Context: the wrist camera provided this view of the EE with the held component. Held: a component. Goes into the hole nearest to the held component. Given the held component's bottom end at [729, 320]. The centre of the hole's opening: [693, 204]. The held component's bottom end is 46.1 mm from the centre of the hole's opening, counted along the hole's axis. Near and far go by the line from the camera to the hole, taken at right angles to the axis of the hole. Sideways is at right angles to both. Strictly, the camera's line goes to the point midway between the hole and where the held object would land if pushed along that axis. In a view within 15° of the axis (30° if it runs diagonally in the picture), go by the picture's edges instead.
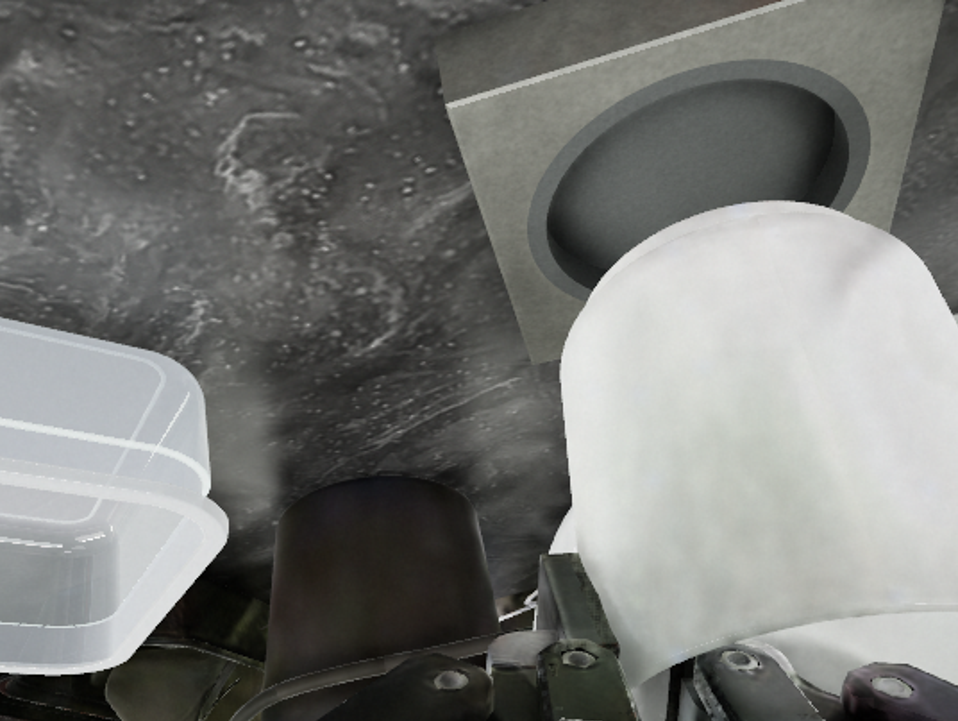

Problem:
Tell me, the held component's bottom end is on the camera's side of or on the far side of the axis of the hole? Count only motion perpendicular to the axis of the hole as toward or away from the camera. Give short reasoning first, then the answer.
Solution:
Leading end at [729, 320], hole at [693, 204]
Gap along the axis ≈ 46.1 mm
Pushed straight in, it lands at [679, 172]
Its miss has a component of 34.8 px towards the camera
Scale that way ≈ 2.63 px/mm
Offset = 34.8 / 2.63 = 13.2 mm
Answer: camera's side
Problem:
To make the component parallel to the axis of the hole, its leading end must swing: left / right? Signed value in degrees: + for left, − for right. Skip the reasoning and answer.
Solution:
2
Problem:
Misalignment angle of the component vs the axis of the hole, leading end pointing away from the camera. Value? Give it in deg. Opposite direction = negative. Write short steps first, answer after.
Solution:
If it were straight, the component would be seen about 57° from end-on
It's seen about 48° from end-on
Its tail end leans 57 - 48 = 9° towards the camera, so its leading end points away from the camera
Answer: 9
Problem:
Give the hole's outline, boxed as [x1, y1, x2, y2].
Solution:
[546, 80, 848, 299]
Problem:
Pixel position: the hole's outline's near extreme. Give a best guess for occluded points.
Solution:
[657, 99]
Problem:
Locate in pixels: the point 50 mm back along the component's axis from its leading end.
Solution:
[783, 509]
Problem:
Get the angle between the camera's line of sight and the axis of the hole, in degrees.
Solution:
50°
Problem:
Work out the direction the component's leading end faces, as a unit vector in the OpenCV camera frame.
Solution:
[0.01, -0.79, 0.62]
